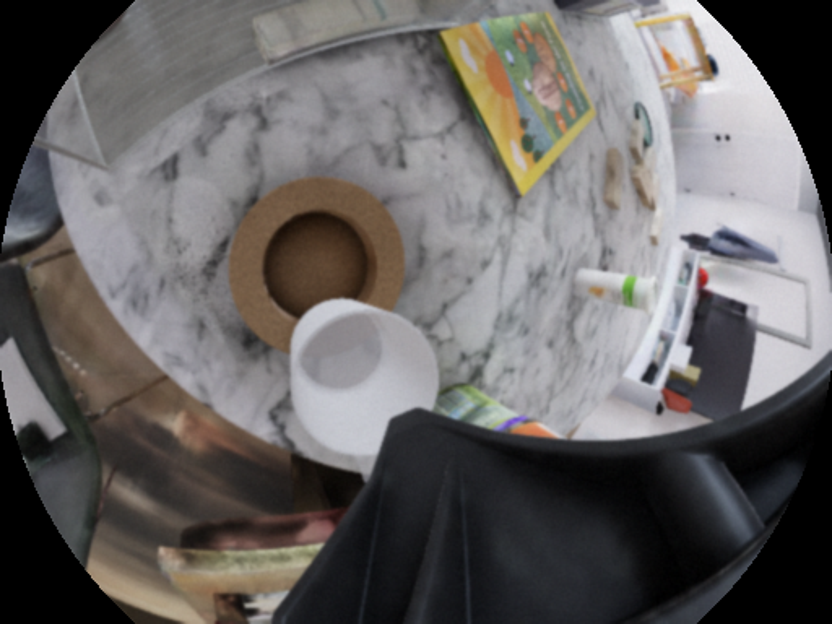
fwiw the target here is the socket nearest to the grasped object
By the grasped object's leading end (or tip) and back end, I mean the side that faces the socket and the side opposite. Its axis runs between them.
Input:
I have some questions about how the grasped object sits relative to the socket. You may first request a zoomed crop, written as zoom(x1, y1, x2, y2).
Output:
zoom(110, 120, 520, 530)
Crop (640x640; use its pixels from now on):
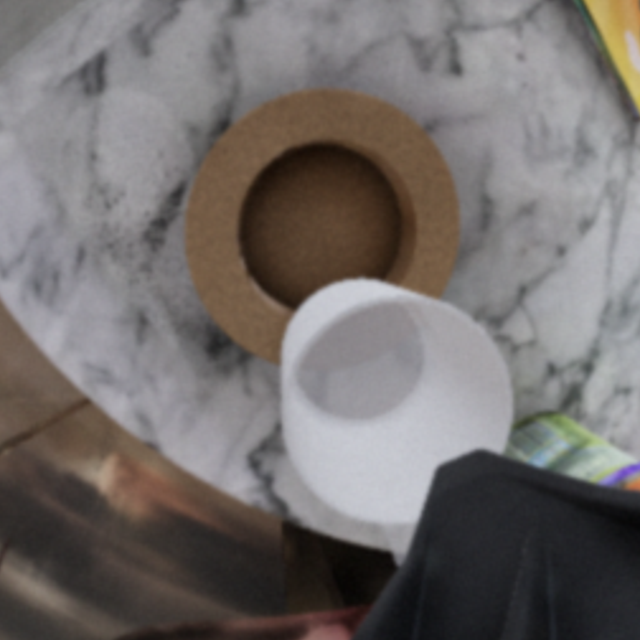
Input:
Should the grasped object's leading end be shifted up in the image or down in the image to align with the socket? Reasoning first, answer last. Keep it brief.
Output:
Leading end at [359, 356], socket at [330, 233]
Gap along the axis ≈ 3.3 mm
Pushed straight in, it lands at [356, 353]
Its miss has a component of 123.0 px down in the image
Scale that way ≈ 3.53 px/mm
Offset = 123.0 / 3.53 = 34.8 mm
So: Up
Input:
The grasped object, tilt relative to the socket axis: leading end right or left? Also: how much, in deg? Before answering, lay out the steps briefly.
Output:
Leading end at [359, 356]
30 mm back along its center line: [382, 390]
If it were straight, that would be at [395, 401]
The difference has a component of 11.7 px left
At about 4.31 px/mm, that's 11.7 / 4.31 = 2.7 mm
Its back end leans asin(2.7 / 30) = 5° that way, so its leading end points right
So: Right, 5 deg
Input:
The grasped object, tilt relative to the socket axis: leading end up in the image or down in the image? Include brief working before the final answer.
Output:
Leading end at [359, 356]
30 mm back along its center line: [382, 390]
If it were straight, that would be at [395, 401]
The difference has a component of 13.6 px up in the image
At about 3.99 px/mm, that's 13.6 / 3.99 = 3.4 mm
Its back end leans asin(3.4 / 30) = 7° that way, so its leading end points down in the image
So: Down
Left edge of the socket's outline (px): [236, 242]
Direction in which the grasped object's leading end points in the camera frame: [-0.41, -0.13, 0.90]
